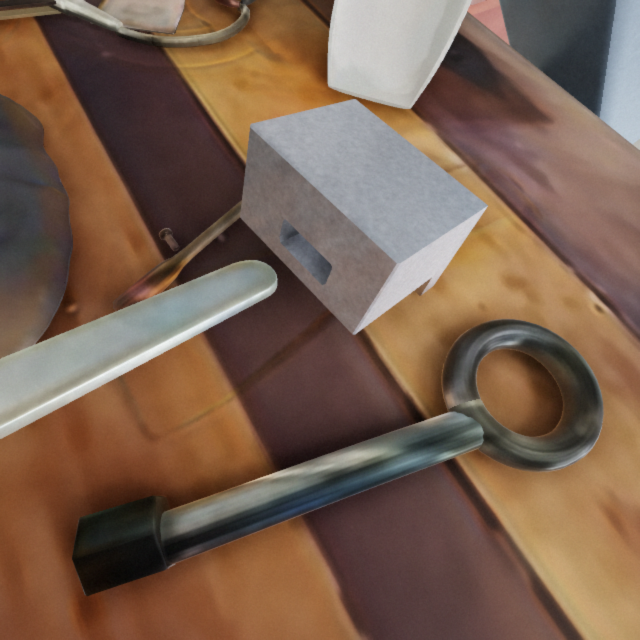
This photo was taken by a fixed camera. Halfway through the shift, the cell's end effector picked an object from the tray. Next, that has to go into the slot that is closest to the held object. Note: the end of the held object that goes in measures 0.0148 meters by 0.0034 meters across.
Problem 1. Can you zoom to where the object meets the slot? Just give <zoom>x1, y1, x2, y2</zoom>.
<zoom>20, 70, 350, 400</zoom>
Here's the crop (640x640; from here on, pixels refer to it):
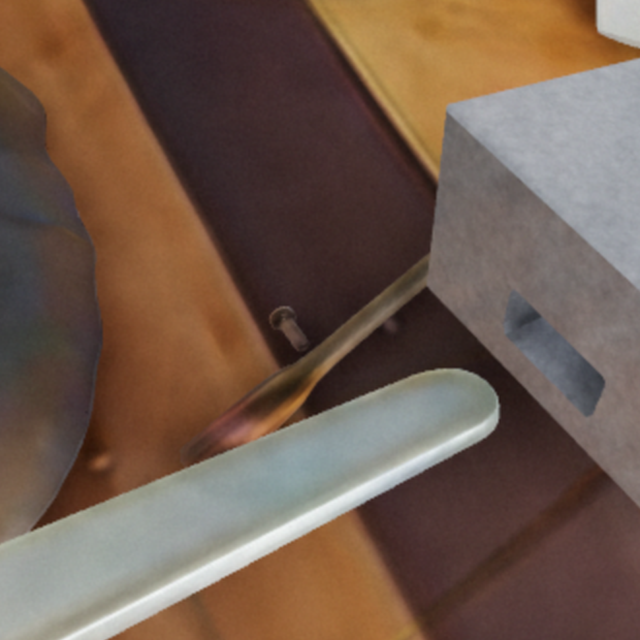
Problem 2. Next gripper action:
Roll the object 14.6° clockwise, as seen from its back end. Then guide it straight in.
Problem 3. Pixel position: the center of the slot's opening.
(551, 354)
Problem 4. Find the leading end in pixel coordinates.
(486, 389)
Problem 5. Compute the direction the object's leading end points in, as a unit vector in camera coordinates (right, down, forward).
[0.72, -0.44, 0.54]
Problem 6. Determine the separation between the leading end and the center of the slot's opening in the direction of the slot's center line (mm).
12.2
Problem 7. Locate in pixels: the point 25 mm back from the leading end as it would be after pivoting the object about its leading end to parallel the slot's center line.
(325, 472)
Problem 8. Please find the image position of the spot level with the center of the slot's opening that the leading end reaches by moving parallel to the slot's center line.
(550, 355)
